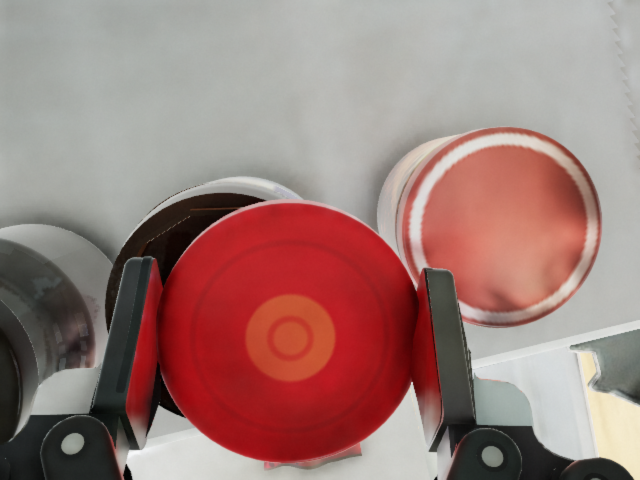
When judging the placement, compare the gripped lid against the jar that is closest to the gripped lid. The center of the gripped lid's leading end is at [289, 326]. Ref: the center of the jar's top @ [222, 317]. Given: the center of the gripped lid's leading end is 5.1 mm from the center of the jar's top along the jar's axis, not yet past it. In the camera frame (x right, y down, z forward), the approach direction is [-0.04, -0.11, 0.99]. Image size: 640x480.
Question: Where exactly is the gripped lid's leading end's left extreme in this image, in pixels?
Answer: [160, 328]

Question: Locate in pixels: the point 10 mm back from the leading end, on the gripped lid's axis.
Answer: [290, 337]

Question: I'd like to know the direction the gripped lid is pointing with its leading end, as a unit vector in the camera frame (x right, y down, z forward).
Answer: [-0.06, -0.13, 0.99]

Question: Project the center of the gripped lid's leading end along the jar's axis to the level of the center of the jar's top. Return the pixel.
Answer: [289, 321]

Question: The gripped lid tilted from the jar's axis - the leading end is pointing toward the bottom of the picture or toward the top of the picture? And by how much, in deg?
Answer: 1.3 deg up

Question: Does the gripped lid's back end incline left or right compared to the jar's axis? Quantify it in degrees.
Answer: 1.2 deg right

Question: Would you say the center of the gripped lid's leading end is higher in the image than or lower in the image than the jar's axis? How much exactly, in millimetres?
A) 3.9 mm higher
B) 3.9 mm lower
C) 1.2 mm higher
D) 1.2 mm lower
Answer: D

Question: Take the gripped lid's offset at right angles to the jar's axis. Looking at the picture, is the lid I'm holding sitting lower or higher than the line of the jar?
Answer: lower
